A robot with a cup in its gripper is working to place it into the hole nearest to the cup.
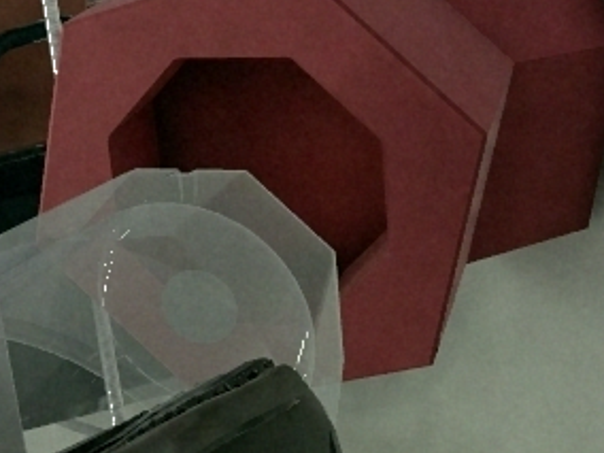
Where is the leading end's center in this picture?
(204, 299)
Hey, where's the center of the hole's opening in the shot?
(245, 194)
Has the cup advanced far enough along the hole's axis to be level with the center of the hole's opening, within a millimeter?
No
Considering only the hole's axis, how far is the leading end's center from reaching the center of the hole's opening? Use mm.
31.7 mm
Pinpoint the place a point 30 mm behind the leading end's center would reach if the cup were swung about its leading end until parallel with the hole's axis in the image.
(135, 394)
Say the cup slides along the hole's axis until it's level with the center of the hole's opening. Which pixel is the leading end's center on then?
(260, 222)
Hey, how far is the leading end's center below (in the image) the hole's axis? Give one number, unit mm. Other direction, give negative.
5.2
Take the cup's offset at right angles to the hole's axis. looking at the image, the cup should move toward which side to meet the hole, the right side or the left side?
the left side
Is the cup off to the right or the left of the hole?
It's off to the right.
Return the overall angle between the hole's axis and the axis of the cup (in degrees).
1°
